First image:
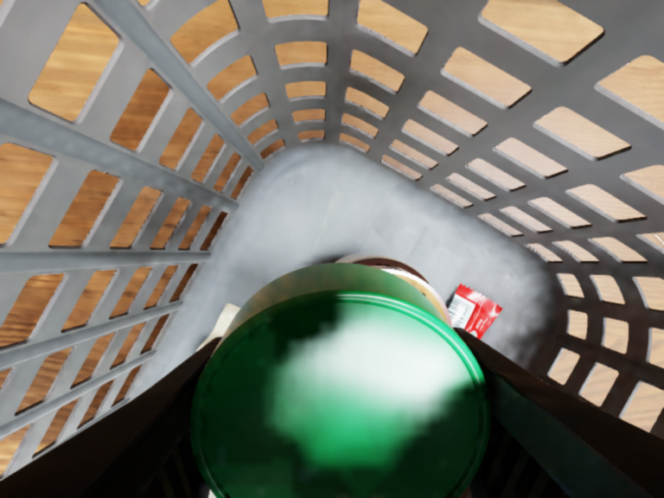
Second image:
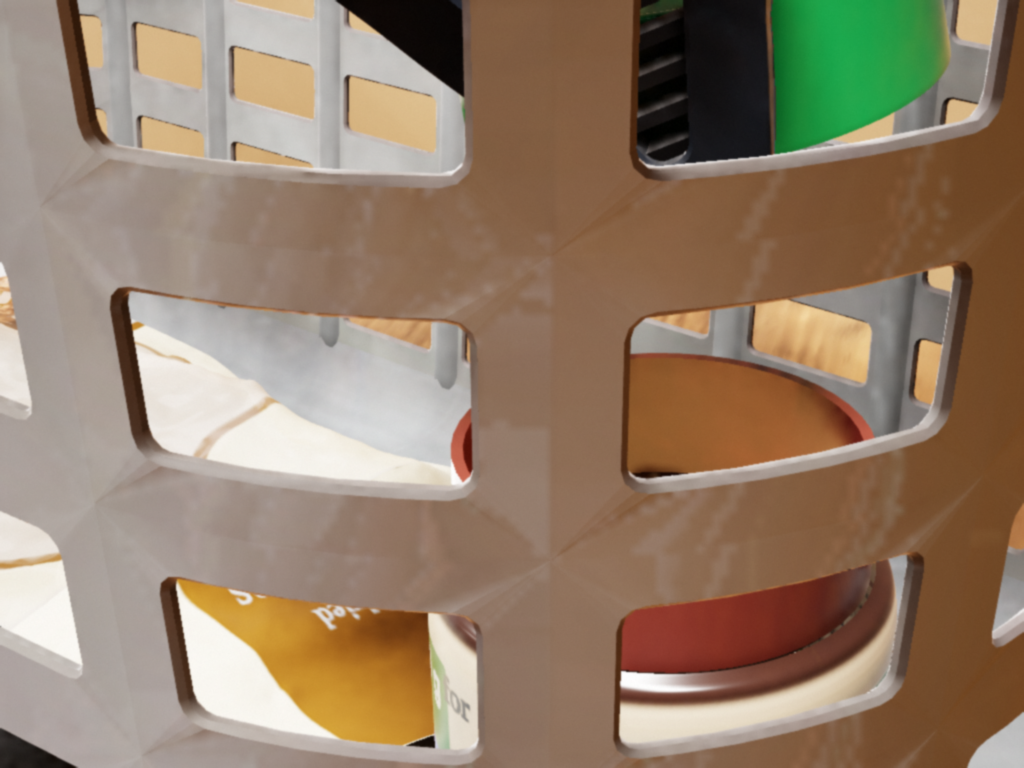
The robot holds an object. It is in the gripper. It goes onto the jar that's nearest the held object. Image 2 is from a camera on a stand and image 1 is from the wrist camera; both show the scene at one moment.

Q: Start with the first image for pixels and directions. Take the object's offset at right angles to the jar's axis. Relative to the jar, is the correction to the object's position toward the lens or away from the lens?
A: Away from the lens
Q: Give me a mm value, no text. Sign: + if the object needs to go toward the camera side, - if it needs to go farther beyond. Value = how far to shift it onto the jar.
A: -10.1
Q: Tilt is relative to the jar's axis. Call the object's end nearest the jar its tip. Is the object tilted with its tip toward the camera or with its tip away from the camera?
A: It's tilted 10° with its tip toward the camera.
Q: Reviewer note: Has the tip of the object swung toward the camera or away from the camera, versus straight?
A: The tip has swung 10° toward the camera.
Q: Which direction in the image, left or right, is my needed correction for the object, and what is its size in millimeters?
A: Right, 19.5 mm
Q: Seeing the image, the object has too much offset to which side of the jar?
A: The left
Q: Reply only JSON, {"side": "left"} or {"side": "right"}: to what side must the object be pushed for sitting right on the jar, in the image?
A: {"side": "right"}
